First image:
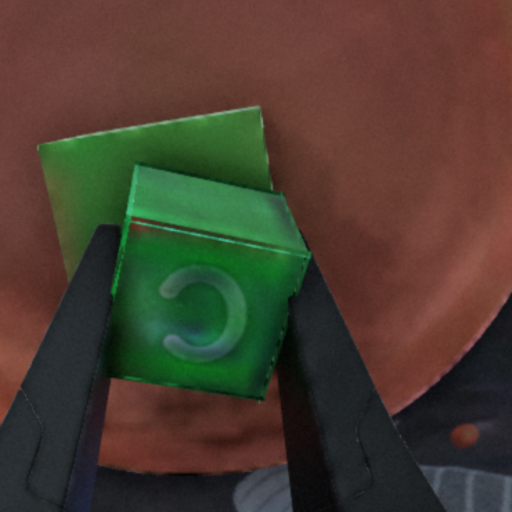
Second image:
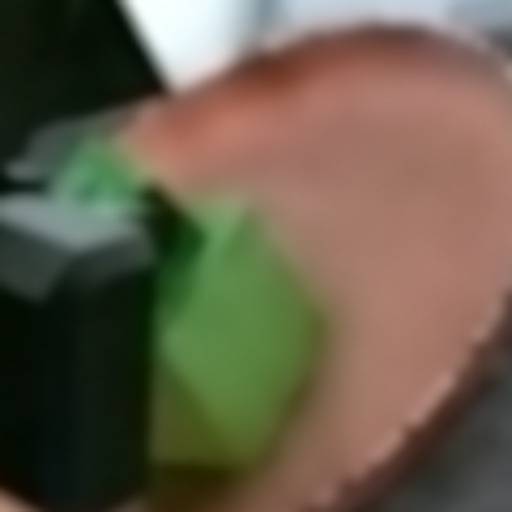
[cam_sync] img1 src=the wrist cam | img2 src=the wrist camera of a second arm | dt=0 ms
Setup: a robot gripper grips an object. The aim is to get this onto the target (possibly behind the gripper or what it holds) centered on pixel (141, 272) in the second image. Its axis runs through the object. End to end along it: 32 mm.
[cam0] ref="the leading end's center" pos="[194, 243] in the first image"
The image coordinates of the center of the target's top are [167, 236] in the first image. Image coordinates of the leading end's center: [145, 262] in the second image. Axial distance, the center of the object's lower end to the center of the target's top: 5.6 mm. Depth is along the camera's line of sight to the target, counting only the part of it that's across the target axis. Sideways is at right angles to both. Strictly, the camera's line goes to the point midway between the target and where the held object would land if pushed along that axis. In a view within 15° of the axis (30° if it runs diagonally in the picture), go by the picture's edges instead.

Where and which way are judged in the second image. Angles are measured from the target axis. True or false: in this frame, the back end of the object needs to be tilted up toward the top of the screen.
True
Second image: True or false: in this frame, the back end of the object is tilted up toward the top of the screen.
False
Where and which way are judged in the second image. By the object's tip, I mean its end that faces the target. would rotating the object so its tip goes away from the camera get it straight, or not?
no
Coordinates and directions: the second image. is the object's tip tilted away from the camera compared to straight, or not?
yes
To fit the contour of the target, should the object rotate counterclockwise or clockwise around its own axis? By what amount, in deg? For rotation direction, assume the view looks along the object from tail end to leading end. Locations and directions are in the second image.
counterclockwise, 23°
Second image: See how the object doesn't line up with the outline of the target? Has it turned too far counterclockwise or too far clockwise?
clockwise
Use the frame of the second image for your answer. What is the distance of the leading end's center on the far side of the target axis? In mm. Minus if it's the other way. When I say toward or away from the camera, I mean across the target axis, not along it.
-6.1
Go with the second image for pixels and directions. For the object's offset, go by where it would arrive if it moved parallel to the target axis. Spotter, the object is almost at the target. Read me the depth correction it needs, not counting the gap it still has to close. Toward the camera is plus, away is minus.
-6.1 mm
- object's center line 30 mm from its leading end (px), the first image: [199, 311]
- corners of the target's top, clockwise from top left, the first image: [34, 144], [260, 107], [292, 323], [84, 353]
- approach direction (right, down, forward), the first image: [0.02, -0.26, 0.97]
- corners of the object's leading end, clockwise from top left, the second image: [151, 191], [216, 238], [139, 337], [77, 286]
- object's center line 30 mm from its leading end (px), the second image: [85, 205]
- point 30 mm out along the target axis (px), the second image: [84, 198]
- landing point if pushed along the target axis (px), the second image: [155, 276]
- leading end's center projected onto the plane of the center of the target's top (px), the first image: [196, 237]
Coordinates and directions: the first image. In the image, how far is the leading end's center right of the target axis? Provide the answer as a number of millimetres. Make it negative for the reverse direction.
6.6
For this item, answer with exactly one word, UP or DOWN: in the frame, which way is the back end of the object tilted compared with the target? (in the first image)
DOWN
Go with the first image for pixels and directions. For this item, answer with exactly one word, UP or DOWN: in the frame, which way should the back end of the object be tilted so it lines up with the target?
UP
